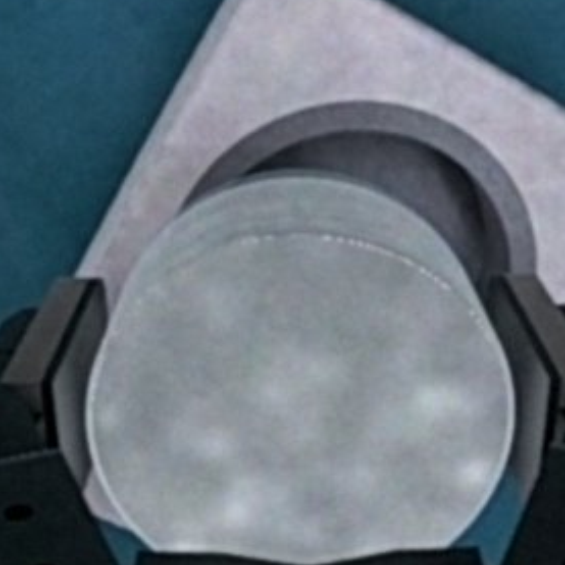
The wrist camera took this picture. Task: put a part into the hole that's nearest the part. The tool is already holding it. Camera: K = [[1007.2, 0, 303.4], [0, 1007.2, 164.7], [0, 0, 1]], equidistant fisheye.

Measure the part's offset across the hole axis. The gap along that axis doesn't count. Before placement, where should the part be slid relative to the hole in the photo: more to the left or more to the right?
It should be slid more to the right.
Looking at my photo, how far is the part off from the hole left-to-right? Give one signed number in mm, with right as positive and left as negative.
-11 mm
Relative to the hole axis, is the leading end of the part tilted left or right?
right
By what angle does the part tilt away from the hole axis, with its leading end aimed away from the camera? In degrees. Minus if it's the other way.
3
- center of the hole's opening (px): [354, 287]
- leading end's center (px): [296, 338]
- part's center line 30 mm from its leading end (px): [301, 433]
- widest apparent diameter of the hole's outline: 323 px
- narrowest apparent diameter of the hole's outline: 292 px
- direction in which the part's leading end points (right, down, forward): [-0.03, -0.26, 0.97]
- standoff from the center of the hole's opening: 19 mm
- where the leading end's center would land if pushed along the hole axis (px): [287, 291]
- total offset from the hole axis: 12 mm
